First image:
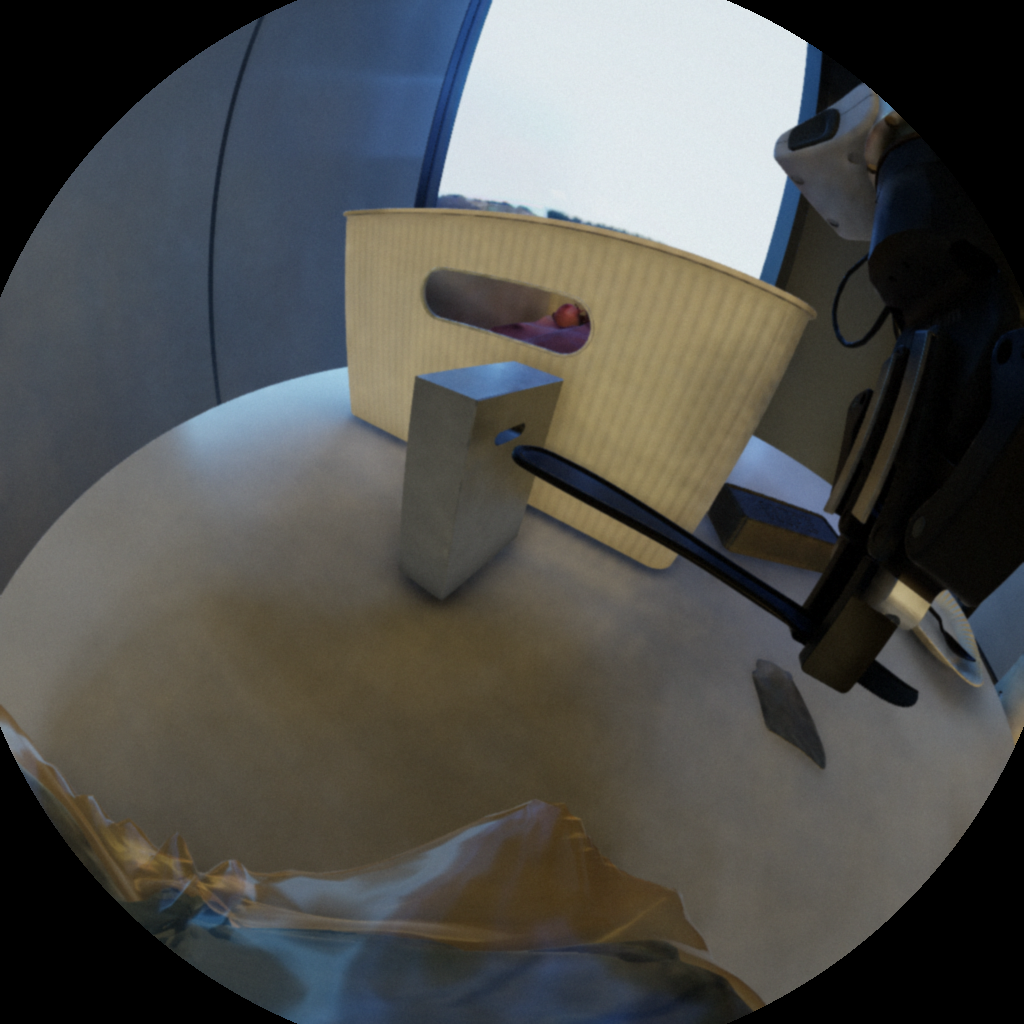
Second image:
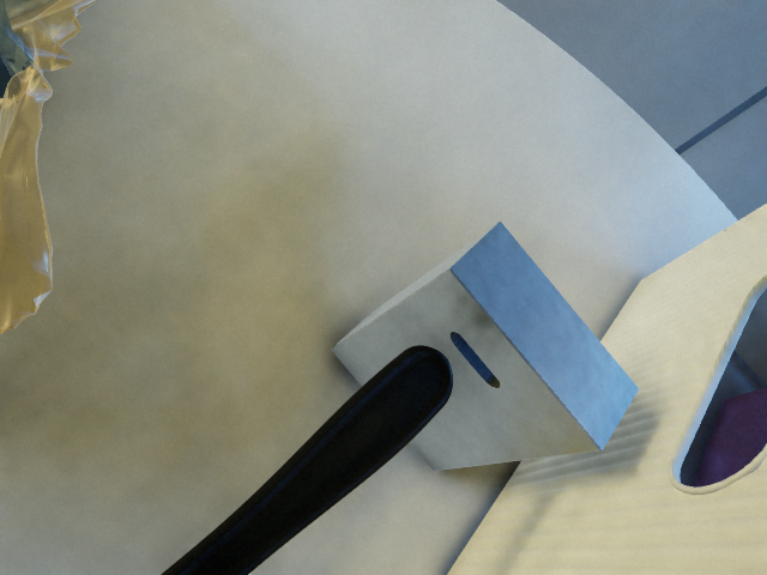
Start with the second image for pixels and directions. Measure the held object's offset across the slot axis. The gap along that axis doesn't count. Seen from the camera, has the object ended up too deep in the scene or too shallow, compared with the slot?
Too shallow
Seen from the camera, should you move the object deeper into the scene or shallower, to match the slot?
Deeper
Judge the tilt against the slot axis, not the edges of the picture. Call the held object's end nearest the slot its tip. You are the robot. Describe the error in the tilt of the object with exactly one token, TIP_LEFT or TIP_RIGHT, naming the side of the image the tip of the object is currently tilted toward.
TIP_RIGHT
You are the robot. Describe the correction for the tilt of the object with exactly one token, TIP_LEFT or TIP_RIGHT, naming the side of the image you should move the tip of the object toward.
TIP_LEFT
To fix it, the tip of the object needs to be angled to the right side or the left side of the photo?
It needs to be angled to the left side.
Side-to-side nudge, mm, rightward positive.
7 mm
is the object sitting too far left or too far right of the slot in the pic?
too far left
